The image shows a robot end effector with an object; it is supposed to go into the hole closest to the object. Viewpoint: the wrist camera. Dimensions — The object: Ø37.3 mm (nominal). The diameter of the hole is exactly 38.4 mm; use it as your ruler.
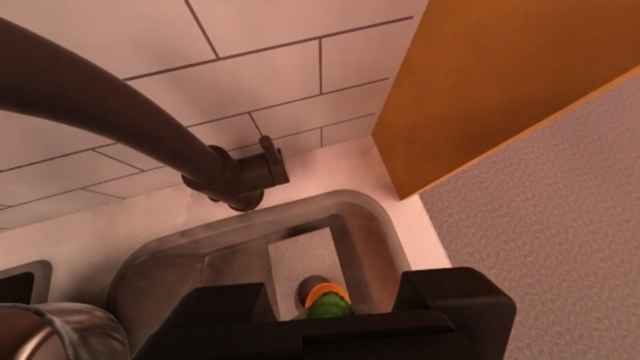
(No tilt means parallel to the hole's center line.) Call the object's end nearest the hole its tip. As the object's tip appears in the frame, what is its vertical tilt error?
Tip tilted down
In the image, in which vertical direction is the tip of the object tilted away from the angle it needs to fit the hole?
Down
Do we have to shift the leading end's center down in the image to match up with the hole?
no
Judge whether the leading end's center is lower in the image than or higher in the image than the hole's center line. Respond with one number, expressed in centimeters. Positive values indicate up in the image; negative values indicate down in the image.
-0.4
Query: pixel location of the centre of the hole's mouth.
[315, 298]
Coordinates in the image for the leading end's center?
[328, 306]
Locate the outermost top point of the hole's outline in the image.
[315, 274]
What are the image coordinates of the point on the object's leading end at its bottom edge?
[328, 334]
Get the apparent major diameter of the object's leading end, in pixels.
51 px
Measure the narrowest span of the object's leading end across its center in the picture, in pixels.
43 px
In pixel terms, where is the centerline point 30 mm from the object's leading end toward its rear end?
[328, 315]
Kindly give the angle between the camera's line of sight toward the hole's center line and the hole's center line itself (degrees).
13°
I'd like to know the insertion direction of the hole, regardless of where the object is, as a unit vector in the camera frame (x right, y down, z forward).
[0.02, 0.33, 0.95]
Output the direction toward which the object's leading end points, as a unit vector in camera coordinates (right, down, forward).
[0.02, 0.41, 0.91]
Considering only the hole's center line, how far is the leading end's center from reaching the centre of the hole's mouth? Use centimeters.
Unclear when looking along the axis: roughly 0.3 to 2.4 cm. A side view would help.
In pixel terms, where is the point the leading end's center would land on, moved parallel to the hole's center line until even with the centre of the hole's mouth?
[327, 304]
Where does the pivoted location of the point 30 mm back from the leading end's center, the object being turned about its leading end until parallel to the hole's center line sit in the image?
[329, 320]
